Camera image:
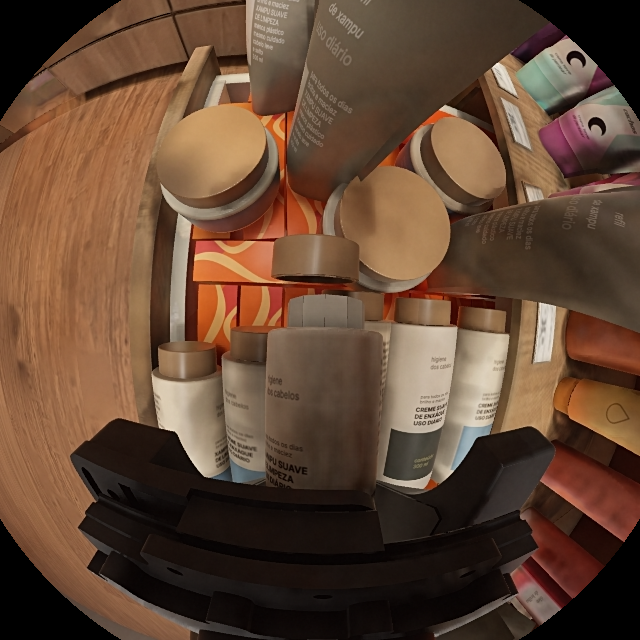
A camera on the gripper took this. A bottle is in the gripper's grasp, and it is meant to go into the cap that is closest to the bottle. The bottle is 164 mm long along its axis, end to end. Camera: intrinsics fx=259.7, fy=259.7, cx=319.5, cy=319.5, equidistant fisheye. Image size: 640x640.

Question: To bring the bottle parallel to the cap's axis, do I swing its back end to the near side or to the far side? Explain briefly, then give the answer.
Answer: If it were straight, the bottle would be seen about 90° from end-on
It's seen about 77° from end-on
Its back end leans 90 - 77 = 13° to the near side, so its leading end points to the far side
=> Far side
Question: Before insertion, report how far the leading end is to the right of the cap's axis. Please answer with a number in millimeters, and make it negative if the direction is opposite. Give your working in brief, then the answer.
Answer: Leading end at (326, 304), cap at (315, 280)
Gap along the axis ≈ 12.2 mm
Pushed straight in, it lands at (327, 280)
Its miss has a component of 12.3 px right
Scale that way ≈ 1.93 px/mm
Offset = 12.3 / 1.93 = 6.4 mm
=> 6.4
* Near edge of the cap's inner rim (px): (314, 275)
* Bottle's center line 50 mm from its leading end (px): (323, 401)
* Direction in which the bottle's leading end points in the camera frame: [0.03, -0.99, 0.16]
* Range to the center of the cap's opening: 13.5 cm
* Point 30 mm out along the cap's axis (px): (312, 337)
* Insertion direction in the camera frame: [0.05, -1.00, -0.06]
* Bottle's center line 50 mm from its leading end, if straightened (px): (321, 396)
